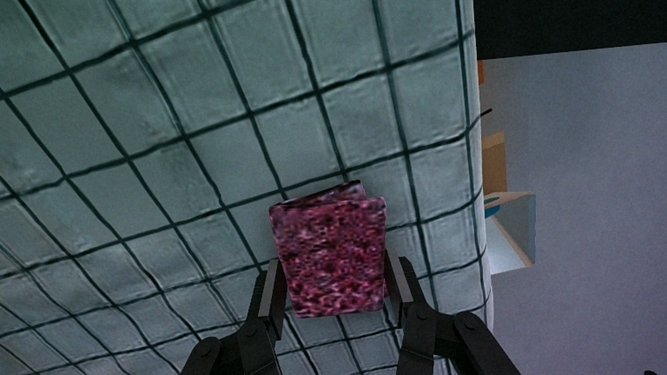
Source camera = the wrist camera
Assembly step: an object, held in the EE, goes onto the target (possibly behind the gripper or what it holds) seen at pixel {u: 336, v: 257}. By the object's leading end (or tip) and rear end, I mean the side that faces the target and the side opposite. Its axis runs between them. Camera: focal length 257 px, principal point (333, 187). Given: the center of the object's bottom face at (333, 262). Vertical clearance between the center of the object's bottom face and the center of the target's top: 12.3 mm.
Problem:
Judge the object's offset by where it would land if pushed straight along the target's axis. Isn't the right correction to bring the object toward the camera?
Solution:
No

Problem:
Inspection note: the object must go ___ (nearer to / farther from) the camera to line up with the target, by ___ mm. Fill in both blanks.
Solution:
Farther from, 6.2 mm

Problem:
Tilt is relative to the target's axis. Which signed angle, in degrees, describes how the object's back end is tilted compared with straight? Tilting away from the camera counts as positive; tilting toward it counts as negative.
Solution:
+8°

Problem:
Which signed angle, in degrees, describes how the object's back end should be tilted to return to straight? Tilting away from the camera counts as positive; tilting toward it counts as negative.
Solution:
-8°

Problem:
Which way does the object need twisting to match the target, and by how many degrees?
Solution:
Counterclockwise, 12°

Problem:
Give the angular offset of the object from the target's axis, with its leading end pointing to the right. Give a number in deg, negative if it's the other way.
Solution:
-1

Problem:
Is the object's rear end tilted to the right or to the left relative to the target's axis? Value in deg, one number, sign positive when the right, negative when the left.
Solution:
1
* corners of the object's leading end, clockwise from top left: (267, 205), (385, 193), (382, 304), (296, 313)
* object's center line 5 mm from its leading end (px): (334, 269)
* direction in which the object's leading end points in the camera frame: [-0.05, -0.52, 0.85]
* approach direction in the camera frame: [-0.02, -0.40, 0.92]
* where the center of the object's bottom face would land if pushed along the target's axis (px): (333, 250)
